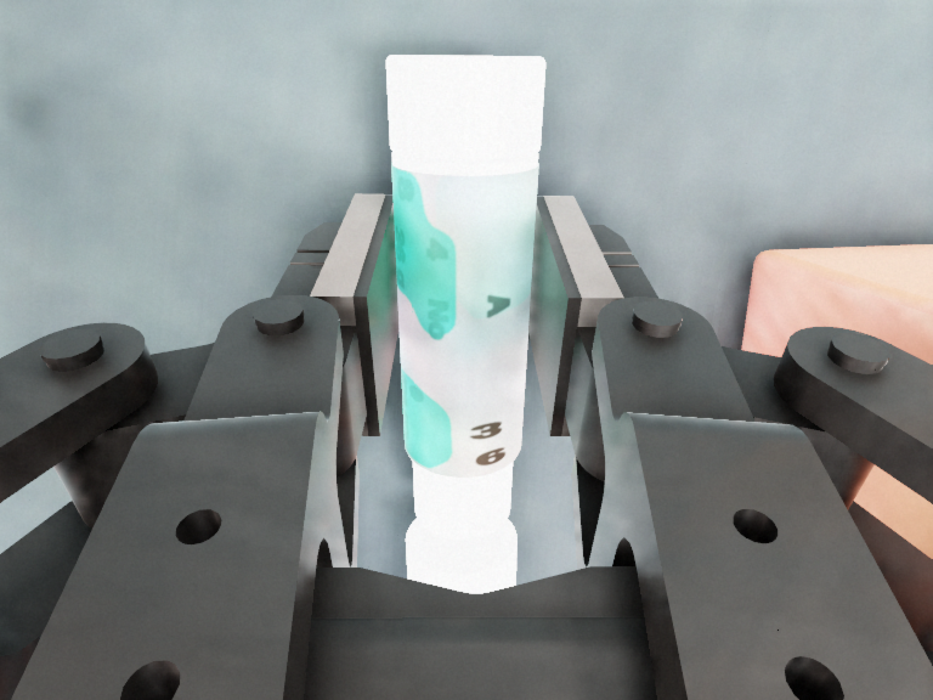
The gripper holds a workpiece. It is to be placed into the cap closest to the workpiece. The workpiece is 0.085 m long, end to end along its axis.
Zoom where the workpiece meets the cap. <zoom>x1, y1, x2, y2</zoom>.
<zoom>180, 180, 700, 700</zoom>
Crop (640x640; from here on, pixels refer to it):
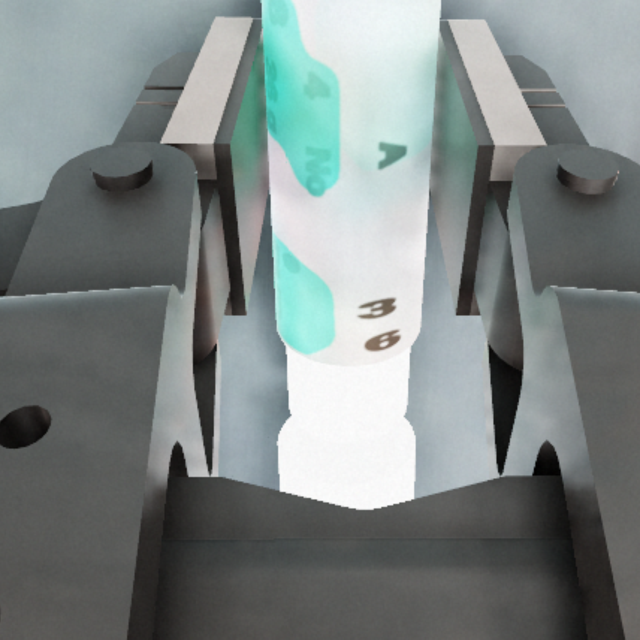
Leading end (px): (347, 400)
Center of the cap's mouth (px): (346, 437)
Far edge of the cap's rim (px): (346, 401)
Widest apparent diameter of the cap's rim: 119 px
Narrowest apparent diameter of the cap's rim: 76 px
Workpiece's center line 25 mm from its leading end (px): (348, 276)
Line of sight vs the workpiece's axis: 48°
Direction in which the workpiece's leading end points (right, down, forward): [-0.01, 0.89, 0.45]
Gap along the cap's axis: 5.8 mm
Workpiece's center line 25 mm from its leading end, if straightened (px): (346, 267)
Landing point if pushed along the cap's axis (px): (348, 428)
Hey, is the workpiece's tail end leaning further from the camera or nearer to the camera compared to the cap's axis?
Nearer
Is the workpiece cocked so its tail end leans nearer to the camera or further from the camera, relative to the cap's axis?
Nearer
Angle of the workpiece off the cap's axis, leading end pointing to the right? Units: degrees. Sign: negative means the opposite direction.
-1
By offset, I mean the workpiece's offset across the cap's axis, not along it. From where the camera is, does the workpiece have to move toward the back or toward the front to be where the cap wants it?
front
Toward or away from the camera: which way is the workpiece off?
Away from the camera
